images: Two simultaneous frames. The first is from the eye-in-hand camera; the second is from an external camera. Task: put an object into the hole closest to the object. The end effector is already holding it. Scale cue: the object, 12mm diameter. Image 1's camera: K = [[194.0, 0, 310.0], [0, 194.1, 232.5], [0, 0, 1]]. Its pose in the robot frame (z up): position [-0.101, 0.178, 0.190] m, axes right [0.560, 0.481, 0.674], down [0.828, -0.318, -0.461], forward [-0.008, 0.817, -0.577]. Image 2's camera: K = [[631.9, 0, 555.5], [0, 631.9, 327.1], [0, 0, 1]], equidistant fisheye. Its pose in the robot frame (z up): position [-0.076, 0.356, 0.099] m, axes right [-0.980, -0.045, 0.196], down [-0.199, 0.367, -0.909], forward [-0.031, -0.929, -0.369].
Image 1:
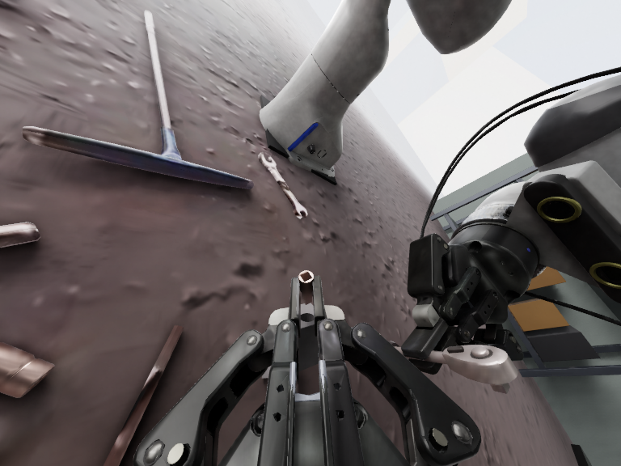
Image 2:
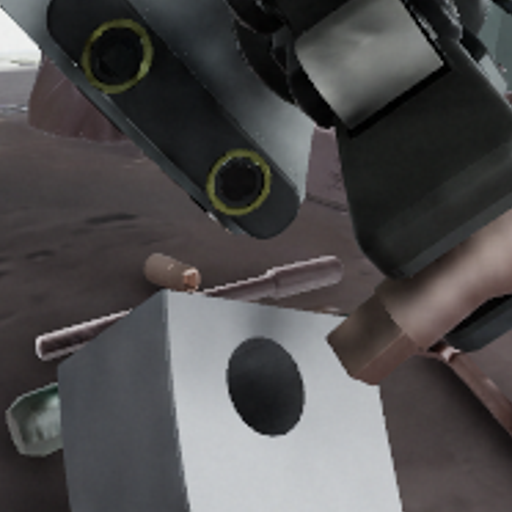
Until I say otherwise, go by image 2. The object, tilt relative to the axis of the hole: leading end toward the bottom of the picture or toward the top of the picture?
down
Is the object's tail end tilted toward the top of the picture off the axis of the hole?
yes
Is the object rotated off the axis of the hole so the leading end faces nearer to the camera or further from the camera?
nearer
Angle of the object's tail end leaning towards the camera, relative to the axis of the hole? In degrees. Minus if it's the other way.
-26
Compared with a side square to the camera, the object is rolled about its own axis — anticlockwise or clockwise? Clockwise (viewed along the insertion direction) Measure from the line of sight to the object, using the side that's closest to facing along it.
clockwise
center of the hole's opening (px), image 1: (307, 317)
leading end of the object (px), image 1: (307, 300)
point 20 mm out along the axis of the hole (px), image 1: (308, 295)
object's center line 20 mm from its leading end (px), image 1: (306, 287)
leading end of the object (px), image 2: (348, 363)
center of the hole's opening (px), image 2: (267, 386)
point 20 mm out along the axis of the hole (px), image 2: (379, 344)
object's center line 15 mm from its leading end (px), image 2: (448, 278)
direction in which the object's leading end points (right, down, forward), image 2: [-0.77, 0.63, -0.03]
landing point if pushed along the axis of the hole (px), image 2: (269, 392)
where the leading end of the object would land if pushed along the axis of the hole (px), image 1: (306, 316)
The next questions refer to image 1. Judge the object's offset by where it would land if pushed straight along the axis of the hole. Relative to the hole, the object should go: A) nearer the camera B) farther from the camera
A
